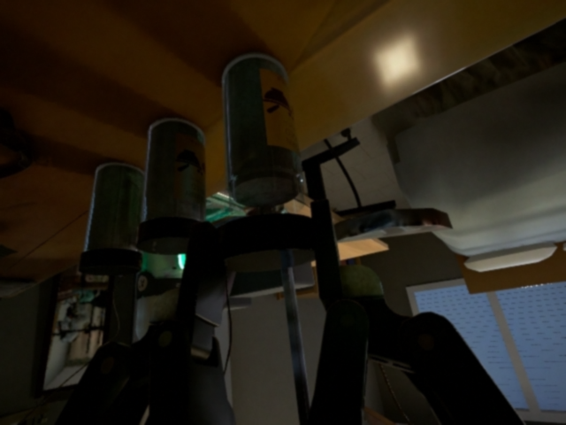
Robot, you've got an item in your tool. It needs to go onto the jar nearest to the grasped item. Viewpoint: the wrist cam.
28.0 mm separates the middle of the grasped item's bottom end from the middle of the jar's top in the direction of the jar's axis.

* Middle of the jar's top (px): (266, 193)
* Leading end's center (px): (266, 231)
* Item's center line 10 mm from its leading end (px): (268, 254)
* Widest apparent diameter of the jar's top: 68 px
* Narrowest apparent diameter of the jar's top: 30 px
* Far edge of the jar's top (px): (267, 207)
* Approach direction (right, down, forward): [-0.11, -0.92, 0.37]
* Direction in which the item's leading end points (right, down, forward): [-0.11, -0.93, 0.35]
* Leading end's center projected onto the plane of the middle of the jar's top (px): (261, 174)
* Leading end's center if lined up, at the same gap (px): (271, 244)
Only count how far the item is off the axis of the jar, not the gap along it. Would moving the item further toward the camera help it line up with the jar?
No
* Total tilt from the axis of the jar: 1.0 degrees
